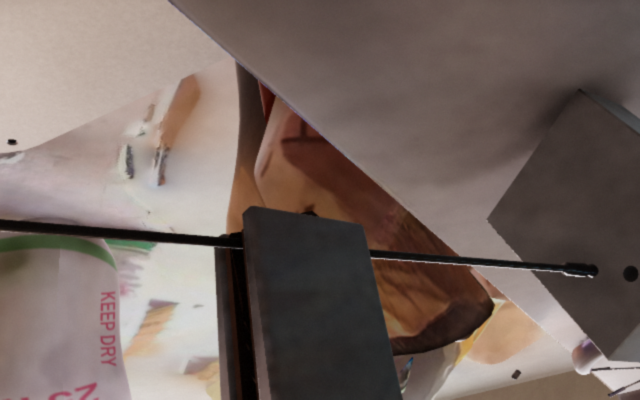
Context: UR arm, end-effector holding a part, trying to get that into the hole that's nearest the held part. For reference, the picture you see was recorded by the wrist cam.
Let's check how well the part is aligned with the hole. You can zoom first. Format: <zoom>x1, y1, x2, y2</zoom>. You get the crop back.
<zoom>500, 200, 640, 340</zoom>
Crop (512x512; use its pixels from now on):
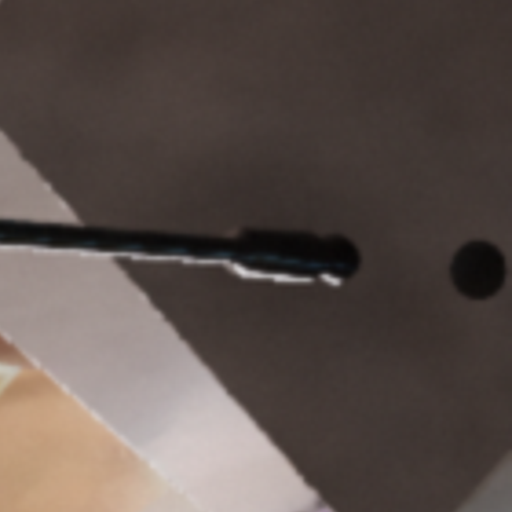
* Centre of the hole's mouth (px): (478, 270)
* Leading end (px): (346, 259)
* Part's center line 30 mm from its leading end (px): (94, 239)
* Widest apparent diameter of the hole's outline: 60 px
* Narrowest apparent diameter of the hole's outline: 55 px
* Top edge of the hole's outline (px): (483, 240)
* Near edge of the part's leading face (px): (368, 263)
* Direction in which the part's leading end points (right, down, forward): [0.82, 0.10, 0.56]
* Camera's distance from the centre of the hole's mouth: 21.5 cm
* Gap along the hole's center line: 0.62 cm
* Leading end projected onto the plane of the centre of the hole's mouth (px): (394, 267)
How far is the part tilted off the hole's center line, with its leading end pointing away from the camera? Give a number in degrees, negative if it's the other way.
1
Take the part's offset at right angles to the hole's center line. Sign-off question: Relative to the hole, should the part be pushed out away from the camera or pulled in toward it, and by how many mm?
In toward the camera, 7.1 mm
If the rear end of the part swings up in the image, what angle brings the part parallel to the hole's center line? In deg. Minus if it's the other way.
3
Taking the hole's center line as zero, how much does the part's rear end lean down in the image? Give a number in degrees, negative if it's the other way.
3
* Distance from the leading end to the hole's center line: 0.72 cm
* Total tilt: 3°
